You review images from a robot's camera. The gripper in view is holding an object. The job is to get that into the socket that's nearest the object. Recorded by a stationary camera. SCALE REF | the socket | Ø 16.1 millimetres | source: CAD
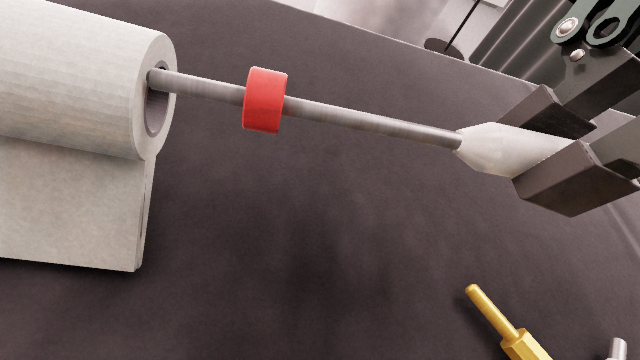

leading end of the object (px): (148, 77)
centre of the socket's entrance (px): (158, 100)
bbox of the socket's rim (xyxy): [145, 66, 169, 132]
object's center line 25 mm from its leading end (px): (264, 101)
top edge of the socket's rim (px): (163, 66)
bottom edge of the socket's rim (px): (154, 132)
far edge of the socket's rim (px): (168, 101)
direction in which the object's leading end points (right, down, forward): [-0.97, -0.16, -0.17]

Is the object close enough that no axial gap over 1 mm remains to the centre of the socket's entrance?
yes
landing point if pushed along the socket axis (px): (147, 77)

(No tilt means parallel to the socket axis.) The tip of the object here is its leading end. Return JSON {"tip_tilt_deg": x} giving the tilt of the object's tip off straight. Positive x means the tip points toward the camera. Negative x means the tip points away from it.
{"tip_tilt_deg": -2}

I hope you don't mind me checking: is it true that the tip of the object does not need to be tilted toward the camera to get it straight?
No

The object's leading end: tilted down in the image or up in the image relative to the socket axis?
down

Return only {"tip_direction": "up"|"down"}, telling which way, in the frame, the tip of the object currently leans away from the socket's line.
{"tip_direction": "down"}

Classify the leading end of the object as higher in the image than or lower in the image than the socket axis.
higher

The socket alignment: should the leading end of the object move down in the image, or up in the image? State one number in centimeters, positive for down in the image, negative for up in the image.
0.45

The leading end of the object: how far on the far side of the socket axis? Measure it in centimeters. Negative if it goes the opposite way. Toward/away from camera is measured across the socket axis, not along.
-0.96

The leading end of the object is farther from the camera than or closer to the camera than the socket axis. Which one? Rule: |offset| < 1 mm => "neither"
closer
